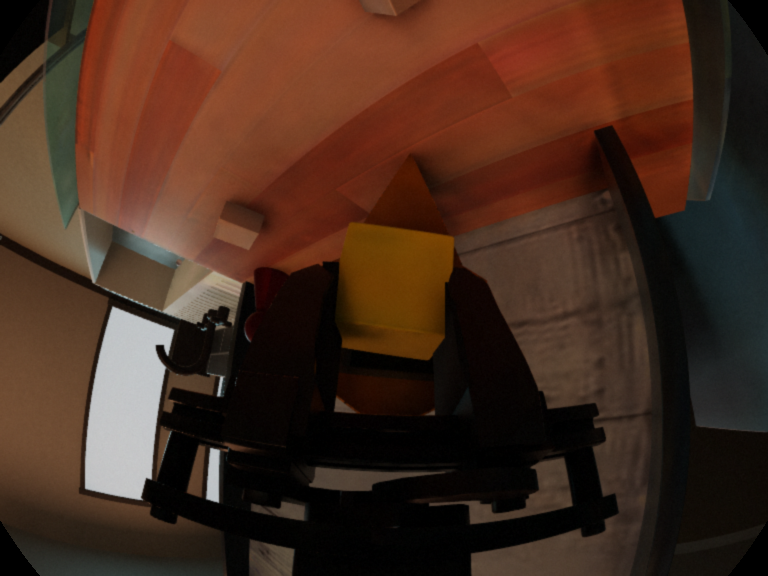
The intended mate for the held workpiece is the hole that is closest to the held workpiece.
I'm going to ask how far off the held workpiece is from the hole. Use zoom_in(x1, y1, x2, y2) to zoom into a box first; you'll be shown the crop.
zoom_in(280, 250, 480, 450)
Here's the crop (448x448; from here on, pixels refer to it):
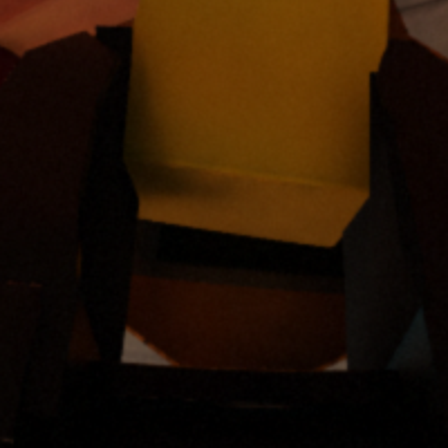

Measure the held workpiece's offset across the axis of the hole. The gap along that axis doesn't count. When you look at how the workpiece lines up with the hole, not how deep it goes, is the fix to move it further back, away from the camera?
No

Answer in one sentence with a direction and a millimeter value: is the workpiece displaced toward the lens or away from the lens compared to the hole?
It is displaced 2.3 mm away from the lens.

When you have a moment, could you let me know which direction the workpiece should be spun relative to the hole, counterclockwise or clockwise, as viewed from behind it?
Counterclockwise

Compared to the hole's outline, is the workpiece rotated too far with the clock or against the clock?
with

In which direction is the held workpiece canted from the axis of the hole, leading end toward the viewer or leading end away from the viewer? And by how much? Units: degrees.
0 degrees

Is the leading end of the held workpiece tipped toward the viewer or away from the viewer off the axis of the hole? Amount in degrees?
0 degrees

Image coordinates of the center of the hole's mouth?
(259, 161)

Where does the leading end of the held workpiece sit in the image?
(247, 141)

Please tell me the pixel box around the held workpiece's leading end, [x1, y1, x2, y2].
[132, 42, 352, 248]

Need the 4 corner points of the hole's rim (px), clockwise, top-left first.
(165, 56), (373, 70), (364, 278), (135, 258)

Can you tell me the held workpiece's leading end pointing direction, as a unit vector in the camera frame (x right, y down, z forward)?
[-0.02, 0.41, 0.91]

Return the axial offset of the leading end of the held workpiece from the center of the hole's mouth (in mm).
3.6 mm

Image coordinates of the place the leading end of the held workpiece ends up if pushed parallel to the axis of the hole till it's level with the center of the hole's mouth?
(248, 148)

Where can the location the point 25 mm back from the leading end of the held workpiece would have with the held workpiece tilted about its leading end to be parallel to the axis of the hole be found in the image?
(240, 71)

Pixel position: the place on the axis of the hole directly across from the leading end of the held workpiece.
(259, 154)
